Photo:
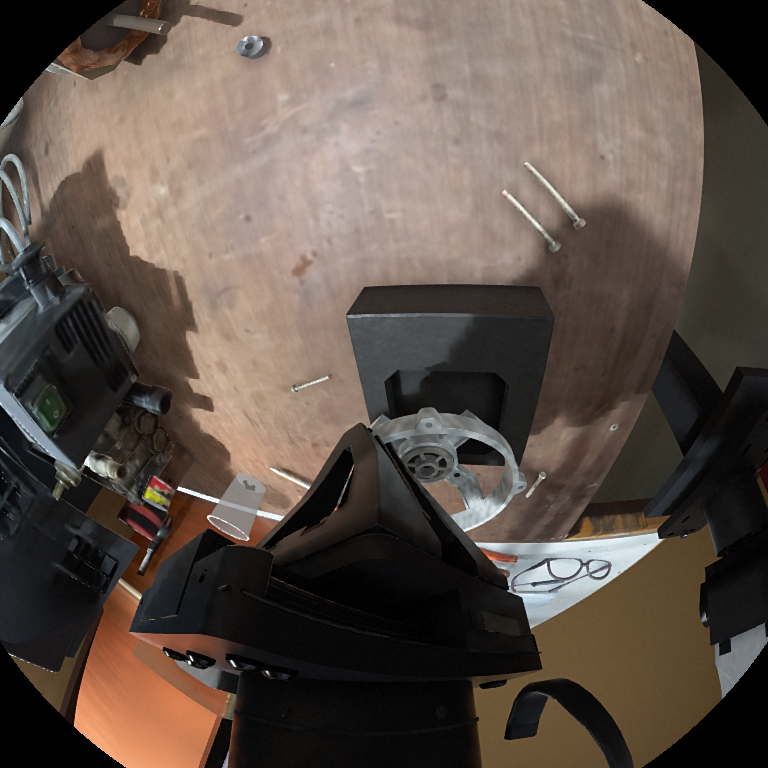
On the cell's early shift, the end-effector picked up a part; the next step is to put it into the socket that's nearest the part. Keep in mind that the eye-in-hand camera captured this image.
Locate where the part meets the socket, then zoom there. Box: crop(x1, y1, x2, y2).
crop(310, 300, 560, 550)
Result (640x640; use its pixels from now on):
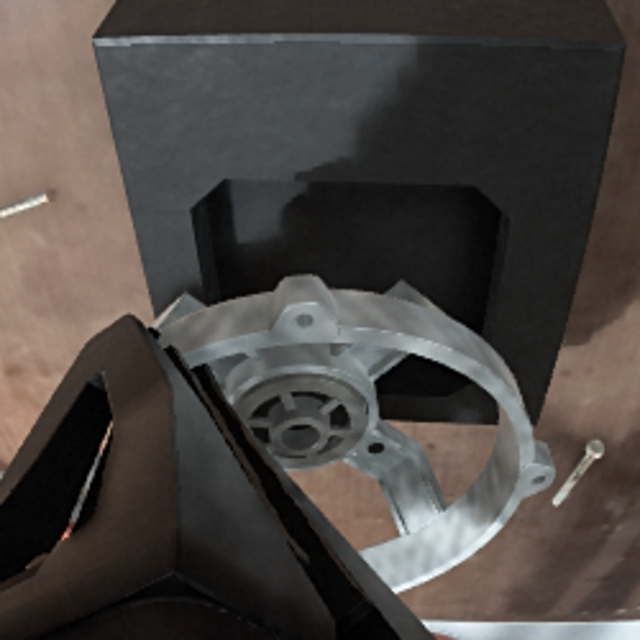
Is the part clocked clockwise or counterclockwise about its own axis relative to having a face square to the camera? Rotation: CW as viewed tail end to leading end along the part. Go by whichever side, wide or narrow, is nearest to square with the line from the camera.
Clockwise
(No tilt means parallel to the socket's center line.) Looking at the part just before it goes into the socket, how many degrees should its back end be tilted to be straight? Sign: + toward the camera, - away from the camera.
-7°
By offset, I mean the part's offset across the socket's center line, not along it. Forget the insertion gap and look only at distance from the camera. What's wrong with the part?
Too far from the camera.
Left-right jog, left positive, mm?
-9.0 mm
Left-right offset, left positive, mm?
9.0 mm
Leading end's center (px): (296, 391)
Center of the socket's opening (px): (348, 300)
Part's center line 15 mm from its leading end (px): (300, 445)
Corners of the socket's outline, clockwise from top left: (184, 177), (515, 187), (478, 398), (219, 383)
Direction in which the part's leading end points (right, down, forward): [0.04, -0.56, 0.83]
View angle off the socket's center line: 46 degrees
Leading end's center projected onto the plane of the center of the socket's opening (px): (309, 308)
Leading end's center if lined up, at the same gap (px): (340, 384)
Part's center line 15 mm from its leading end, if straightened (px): (287, 449)
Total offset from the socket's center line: 9.9 mm
